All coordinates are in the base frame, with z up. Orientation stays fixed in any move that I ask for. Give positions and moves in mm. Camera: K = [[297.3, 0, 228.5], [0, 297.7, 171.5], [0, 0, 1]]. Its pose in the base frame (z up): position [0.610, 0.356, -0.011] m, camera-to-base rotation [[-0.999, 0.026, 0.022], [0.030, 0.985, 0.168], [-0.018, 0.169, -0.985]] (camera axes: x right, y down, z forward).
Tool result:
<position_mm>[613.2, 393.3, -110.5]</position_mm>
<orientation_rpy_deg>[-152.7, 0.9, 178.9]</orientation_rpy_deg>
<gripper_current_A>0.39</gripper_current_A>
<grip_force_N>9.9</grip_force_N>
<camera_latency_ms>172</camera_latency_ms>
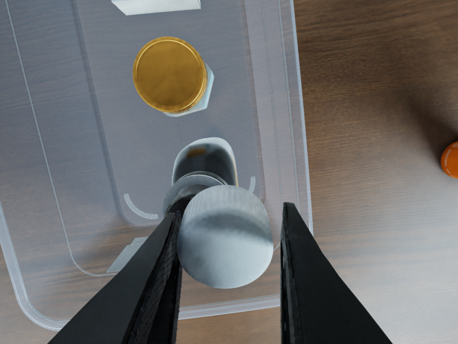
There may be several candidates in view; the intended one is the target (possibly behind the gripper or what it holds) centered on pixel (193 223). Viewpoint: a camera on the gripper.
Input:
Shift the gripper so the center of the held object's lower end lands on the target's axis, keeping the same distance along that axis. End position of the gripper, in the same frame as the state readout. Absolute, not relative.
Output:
[625.0, 394.3, -110.5]
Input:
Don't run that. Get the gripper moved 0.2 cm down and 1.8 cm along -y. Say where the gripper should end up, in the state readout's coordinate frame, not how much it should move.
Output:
[613.2, 375.3, -112.5]
